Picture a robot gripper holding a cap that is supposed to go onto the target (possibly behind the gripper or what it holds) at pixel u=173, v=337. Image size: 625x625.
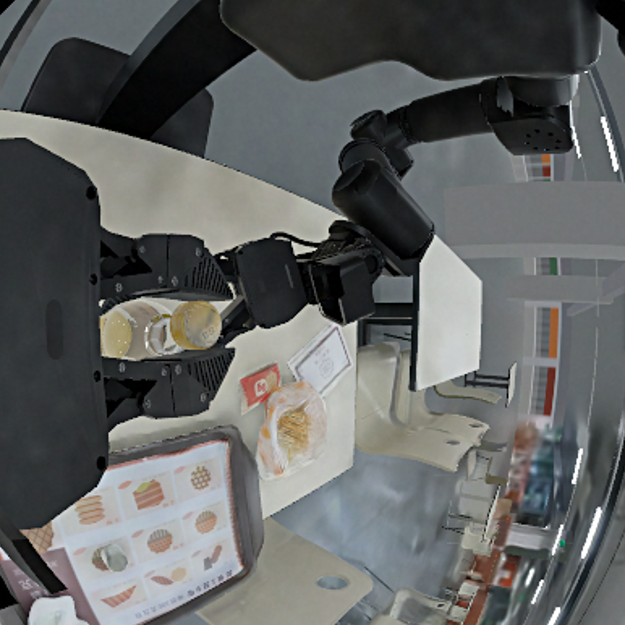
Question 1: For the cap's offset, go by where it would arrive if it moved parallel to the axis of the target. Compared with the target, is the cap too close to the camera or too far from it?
Too far

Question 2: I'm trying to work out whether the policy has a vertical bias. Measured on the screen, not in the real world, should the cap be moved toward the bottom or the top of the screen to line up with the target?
Bottom

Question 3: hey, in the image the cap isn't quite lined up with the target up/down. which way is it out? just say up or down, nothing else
up

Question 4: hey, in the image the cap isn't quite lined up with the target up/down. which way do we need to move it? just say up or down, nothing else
down
